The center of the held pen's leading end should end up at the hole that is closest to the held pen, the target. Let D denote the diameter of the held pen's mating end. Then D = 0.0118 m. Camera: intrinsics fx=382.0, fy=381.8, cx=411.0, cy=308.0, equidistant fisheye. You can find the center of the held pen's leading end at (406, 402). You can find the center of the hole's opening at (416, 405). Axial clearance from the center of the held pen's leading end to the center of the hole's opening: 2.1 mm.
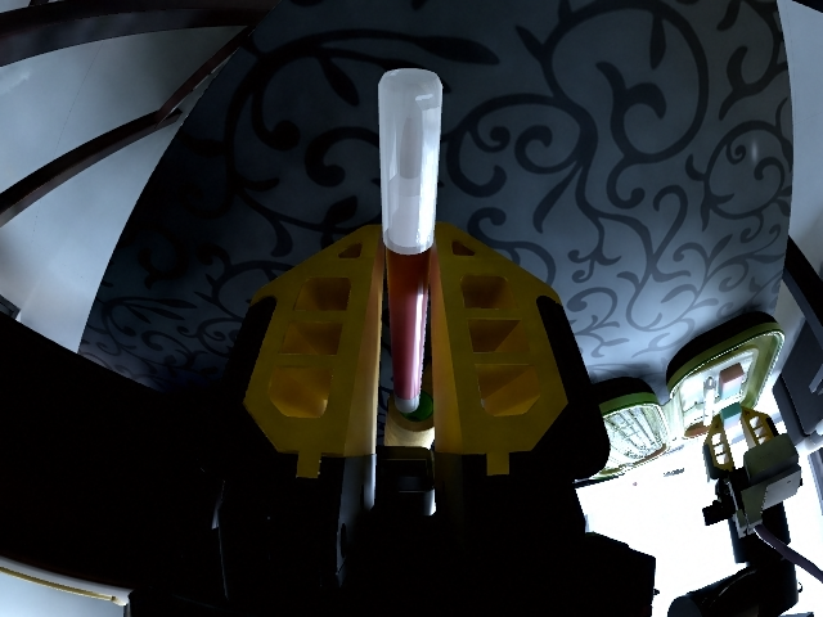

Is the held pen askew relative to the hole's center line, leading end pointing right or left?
Right
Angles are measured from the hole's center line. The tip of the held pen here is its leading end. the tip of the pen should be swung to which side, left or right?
left
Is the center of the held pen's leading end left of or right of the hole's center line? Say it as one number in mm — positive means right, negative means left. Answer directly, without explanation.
-5
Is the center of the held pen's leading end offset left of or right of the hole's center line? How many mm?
Left, 5 mm
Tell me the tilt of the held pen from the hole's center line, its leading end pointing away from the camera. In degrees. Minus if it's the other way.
1
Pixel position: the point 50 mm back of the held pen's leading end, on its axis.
(407, 345)
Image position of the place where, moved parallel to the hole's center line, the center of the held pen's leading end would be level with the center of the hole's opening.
(406, 404)
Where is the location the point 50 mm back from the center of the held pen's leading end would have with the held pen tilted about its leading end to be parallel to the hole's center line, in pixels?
(418, 344)
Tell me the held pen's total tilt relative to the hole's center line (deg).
4°
